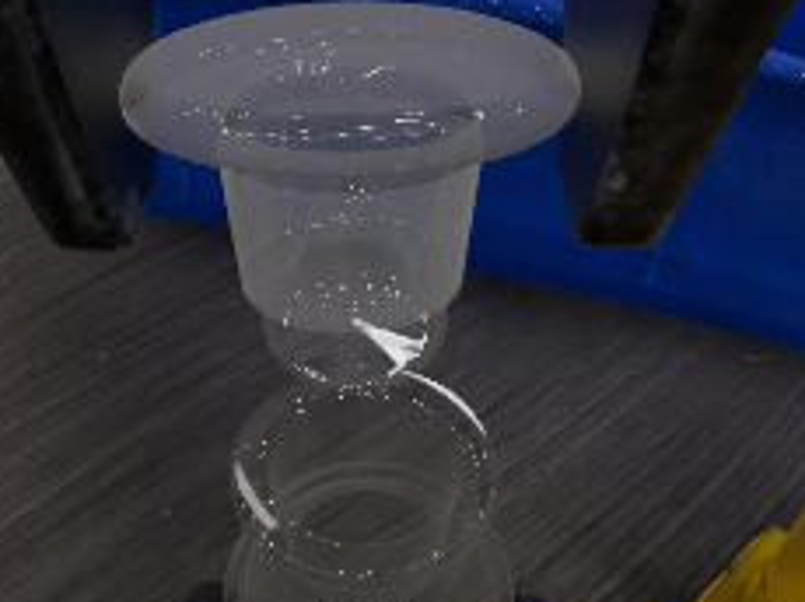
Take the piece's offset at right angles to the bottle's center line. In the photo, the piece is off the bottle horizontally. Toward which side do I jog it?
The right side
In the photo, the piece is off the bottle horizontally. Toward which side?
The left side
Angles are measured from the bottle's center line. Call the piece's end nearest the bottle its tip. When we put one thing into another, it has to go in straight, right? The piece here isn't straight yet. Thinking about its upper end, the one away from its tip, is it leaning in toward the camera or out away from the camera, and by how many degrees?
Out away from the camera, 9 degrees.
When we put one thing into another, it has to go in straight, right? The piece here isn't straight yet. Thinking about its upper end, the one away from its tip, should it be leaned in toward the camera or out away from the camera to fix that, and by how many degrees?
In toward the camera, 9 degrees.
